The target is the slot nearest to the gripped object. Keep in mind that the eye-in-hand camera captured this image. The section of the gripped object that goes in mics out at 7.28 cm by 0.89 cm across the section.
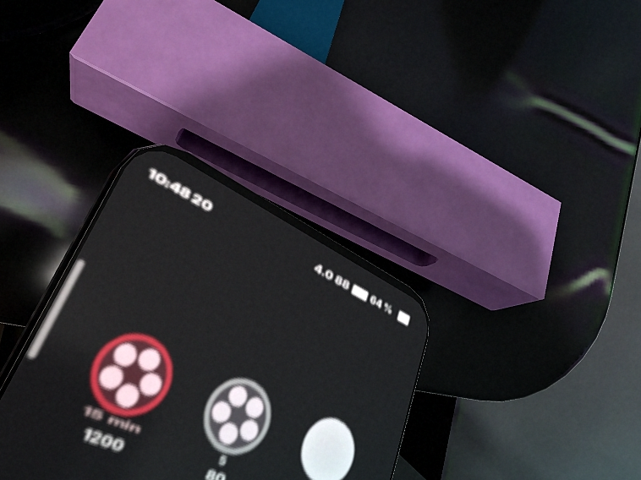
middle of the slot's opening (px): (312,204)
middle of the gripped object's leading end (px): (302,226)
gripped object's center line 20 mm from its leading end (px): (268,318)
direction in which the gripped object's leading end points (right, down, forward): [0.31, -0.87, 0.38]
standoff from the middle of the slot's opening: 18.0 mm
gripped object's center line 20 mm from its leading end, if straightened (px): (267,318)
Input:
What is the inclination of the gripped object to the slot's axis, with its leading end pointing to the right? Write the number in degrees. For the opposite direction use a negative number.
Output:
0
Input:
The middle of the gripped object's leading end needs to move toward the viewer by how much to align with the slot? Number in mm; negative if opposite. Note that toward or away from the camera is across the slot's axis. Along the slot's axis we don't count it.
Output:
-25.6
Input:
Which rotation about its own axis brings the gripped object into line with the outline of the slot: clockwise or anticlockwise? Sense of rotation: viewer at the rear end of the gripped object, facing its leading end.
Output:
anticlockwise
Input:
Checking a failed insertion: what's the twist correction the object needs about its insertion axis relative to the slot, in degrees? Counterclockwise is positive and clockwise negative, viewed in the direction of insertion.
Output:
12°
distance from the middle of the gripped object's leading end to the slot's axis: 25.6 mm
